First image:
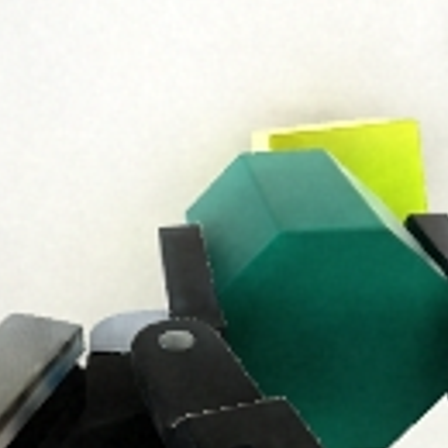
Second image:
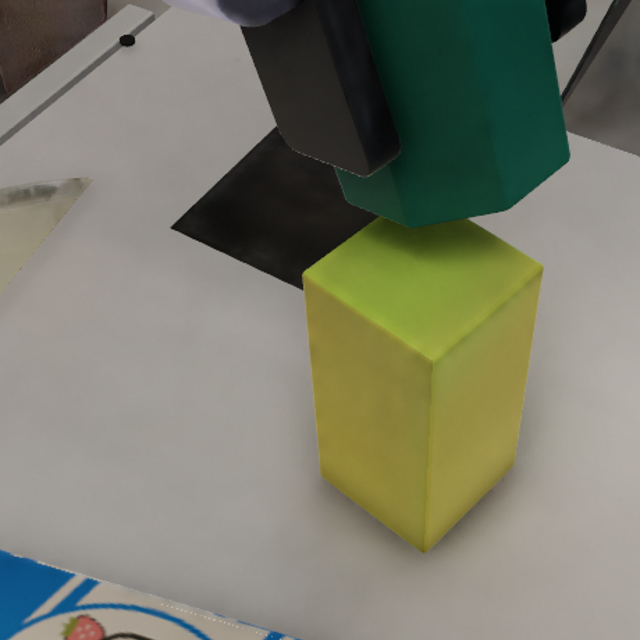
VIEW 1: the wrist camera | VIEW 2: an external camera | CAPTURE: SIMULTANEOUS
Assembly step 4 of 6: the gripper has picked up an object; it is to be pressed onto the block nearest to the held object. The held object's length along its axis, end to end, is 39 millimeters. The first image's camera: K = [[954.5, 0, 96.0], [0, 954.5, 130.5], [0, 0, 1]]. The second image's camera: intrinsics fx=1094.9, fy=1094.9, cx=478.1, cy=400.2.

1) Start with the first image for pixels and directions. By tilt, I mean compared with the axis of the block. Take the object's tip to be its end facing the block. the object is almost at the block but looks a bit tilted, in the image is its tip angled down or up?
its tip is angled up.
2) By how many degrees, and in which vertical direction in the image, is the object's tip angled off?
15° up
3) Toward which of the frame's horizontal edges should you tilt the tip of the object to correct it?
Toward the bottom edge
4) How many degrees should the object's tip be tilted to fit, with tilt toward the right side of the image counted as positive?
6°
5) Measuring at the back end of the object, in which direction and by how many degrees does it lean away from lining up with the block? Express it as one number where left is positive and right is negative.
-6°
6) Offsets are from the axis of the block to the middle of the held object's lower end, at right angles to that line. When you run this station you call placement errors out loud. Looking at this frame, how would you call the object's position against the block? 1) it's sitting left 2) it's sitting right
1
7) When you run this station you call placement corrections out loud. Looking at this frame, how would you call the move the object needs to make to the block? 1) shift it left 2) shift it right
2
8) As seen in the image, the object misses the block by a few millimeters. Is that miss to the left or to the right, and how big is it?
To the left, 14 mm
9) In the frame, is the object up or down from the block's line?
It's down from the line in the frame.
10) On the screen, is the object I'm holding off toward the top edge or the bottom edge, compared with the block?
bottom
